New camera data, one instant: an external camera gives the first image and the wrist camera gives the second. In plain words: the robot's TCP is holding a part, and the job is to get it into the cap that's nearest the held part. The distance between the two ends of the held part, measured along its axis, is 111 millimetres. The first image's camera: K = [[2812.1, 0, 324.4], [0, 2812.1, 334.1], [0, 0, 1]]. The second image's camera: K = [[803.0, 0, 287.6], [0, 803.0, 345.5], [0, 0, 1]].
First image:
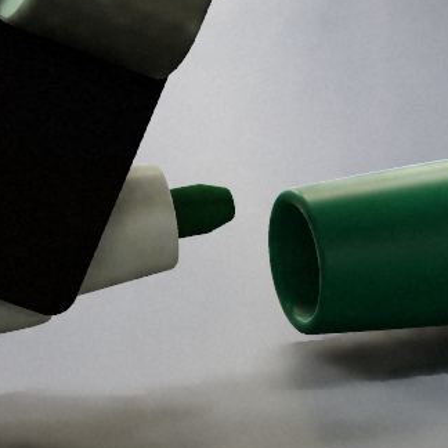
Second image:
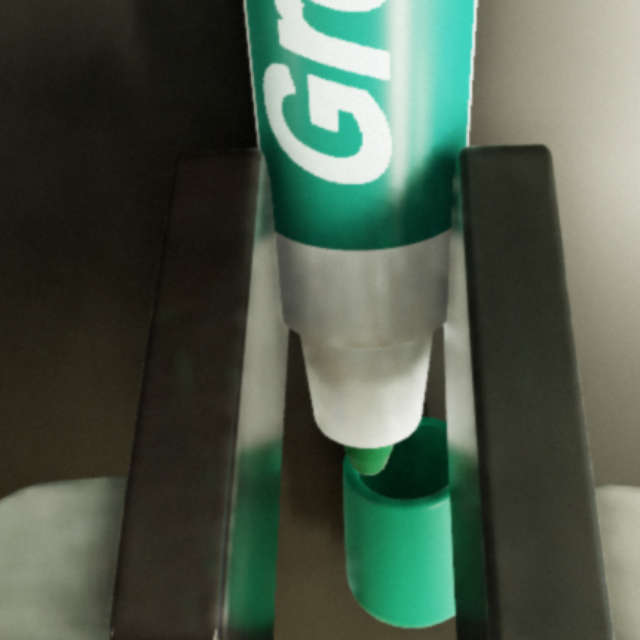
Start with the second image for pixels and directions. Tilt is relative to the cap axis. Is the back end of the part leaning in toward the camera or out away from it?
away
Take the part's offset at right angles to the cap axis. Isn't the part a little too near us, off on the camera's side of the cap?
Yes
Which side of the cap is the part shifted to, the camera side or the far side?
The camera side, 8 mm.
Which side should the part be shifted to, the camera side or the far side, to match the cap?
The far side, 8 mm.
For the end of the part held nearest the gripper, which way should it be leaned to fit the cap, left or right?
left
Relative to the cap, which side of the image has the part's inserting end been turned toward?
Left
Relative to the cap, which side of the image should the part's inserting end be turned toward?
Right
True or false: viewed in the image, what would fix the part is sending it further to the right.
True
